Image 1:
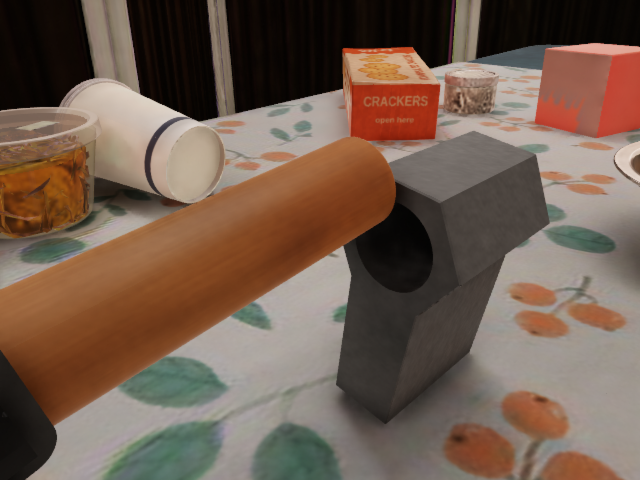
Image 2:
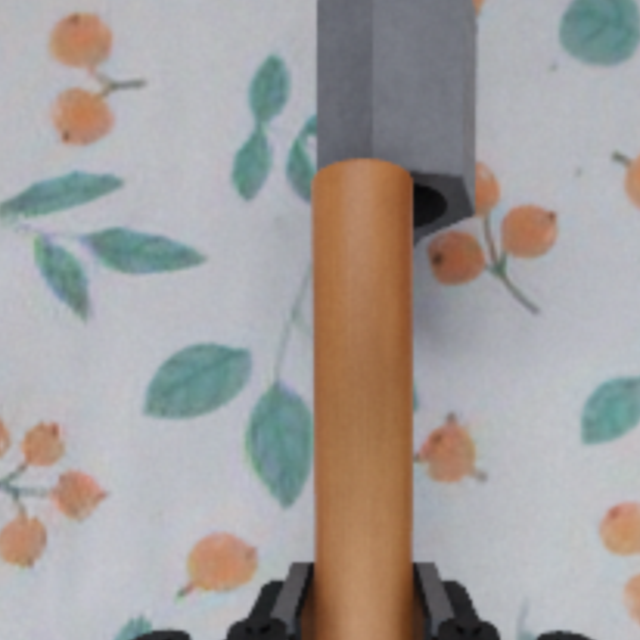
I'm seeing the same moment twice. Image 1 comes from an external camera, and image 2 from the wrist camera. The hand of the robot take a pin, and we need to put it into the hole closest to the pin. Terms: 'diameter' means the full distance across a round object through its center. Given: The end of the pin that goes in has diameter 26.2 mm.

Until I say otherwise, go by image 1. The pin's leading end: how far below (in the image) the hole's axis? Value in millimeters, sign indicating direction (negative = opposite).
-20.9
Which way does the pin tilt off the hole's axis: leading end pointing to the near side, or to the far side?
near side
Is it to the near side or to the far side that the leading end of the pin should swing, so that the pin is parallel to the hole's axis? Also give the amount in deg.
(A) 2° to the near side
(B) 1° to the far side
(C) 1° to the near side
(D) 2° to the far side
D
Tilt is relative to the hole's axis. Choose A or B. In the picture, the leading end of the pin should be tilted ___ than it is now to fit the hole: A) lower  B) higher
A
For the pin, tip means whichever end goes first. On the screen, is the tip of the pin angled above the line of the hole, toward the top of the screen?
Yes
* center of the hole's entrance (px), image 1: [392, 247]
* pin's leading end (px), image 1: [361, 180]
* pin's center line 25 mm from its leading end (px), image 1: [298, 213]
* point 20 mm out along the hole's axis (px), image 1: [345, 272]
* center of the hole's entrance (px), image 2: [397, 208]
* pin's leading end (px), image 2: [361, 180]
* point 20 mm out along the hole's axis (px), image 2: [396, 280]
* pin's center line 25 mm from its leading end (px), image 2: [362, 284]
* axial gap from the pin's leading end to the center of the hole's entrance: 1.7 mm
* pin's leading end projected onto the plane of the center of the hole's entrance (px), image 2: [361, 174]
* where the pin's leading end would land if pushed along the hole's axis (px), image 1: [365, 178]
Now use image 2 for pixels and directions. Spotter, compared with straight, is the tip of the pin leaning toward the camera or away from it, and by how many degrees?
Toward the camera, 5°
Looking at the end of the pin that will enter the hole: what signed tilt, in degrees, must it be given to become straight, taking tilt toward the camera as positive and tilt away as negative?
-5°
